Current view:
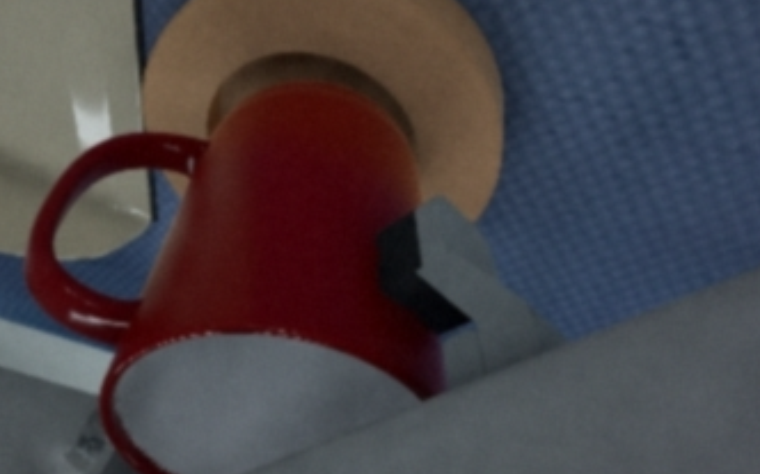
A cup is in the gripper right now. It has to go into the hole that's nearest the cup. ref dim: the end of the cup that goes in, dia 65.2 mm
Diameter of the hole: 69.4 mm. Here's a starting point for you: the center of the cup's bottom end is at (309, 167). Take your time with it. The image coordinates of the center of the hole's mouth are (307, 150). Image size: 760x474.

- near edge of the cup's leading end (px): (342, 83)
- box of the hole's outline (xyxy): [206, 52, 417, 229]
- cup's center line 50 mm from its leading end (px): (293, 281)
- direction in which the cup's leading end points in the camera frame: [0.15, -0.62, 0.77]
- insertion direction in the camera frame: [0.31, -0.65, 0.70]
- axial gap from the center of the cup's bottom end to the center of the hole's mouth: 0.86 cm
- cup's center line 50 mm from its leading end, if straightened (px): (262, 285)
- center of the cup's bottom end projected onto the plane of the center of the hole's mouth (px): (316, 150)
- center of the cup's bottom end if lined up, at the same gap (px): (300, 166)

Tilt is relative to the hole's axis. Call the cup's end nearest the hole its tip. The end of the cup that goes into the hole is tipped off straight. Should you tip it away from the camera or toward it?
toward

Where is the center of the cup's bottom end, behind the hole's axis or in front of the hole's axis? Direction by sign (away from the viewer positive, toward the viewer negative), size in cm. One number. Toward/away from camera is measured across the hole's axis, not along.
-0.10

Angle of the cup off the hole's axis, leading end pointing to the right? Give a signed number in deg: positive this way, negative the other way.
-8

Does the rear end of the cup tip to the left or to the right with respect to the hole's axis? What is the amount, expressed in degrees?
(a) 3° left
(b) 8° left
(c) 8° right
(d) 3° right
c
